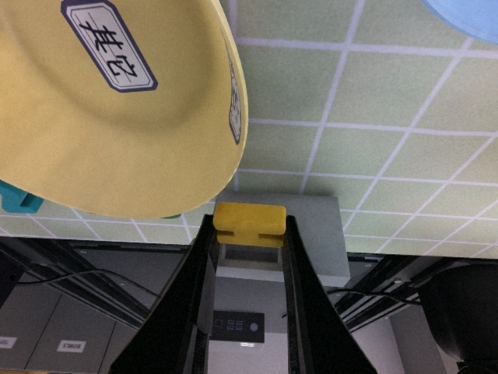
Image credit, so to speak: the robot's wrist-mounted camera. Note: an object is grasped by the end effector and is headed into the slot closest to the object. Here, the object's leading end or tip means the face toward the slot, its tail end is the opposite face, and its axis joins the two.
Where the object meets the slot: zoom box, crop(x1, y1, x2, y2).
crop(200, 170, 330, 300)
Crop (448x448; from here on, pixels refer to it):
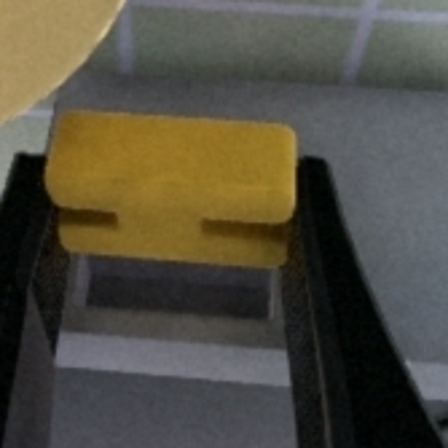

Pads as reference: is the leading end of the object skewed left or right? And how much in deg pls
1° right
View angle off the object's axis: 29°
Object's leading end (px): x=175, y=229
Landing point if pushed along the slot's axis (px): x=178, y=290
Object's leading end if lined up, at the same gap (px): x=171, y=219
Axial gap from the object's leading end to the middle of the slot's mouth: 22.3 mm
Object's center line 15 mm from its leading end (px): x=172, y=177

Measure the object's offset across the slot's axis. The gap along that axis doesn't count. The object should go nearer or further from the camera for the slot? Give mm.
Further, 1.8 mm.

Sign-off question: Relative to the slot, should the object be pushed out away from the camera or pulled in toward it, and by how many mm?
Out away from the camera, 1.8 mm
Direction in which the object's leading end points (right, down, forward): [0.03, 0.64, 0.76]
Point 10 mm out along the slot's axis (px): x=173, y=254
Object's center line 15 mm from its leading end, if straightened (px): x=172, y=179

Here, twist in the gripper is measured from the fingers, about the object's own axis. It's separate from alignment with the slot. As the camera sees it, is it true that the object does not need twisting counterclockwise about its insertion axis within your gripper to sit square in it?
No

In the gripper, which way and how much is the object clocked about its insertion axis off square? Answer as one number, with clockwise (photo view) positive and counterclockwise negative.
4°

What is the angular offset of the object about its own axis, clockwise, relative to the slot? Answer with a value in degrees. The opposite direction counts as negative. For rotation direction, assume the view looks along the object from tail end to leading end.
1
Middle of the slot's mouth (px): x=174, y=280
